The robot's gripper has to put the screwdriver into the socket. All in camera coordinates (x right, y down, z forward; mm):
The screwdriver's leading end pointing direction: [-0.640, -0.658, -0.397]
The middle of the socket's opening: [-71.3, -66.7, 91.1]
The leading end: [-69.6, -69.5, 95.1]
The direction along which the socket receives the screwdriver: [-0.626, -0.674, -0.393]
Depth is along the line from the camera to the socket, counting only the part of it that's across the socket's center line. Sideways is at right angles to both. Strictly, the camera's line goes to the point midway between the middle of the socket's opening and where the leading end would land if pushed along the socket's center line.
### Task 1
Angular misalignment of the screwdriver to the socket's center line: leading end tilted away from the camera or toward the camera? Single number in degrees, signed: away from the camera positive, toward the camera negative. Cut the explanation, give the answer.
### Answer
-0.2
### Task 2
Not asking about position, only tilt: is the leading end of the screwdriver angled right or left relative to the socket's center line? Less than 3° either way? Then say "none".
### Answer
none
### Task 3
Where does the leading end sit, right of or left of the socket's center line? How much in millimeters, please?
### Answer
3.3 mm right
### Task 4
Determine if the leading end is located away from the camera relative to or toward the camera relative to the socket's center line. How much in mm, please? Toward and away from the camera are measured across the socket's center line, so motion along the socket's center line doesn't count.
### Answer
3.9 mm away
